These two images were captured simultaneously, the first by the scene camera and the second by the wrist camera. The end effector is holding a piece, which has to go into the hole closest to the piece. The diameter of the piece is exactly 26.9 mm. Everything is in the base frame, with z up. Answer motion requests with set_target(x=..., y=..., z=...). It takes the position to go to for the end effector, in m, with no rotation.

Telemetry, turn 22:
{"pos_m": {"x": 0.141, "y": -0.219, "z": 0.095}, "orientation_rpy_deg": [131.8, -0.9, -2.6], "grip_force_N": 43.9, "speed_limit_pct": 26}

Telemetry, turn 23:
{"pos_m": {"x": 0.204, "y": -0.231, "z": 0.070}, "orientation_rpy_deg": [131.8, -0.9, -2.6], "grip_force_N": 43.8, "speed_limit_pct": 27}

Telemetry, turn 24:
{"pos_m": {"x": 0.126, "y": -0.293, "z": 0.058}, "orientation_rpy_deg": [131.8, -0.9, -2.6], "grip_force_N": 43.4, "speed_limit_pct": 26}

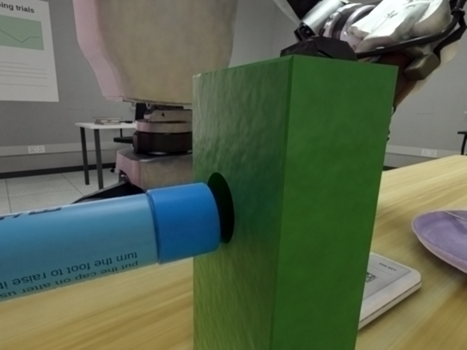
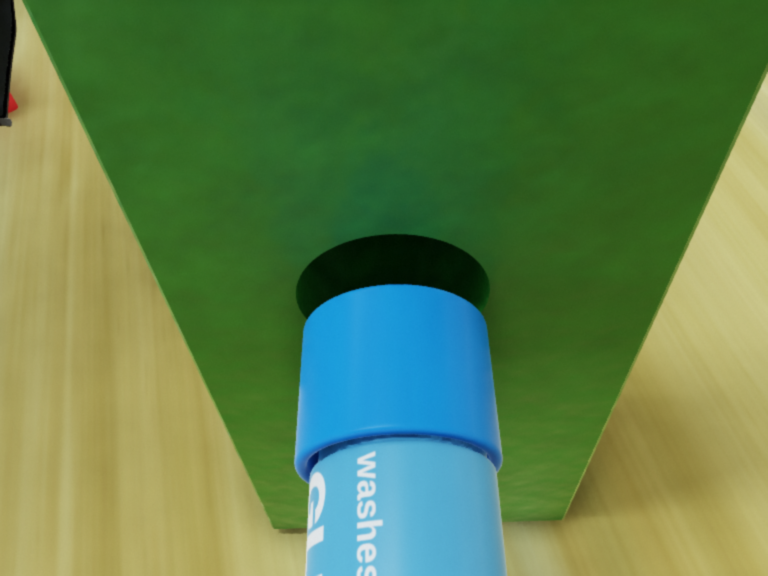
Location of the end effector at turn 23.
{"x": 0.204, "y": -0.231, "z": 0.070}
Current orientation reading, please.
[131.8, -0.9, -2.6]
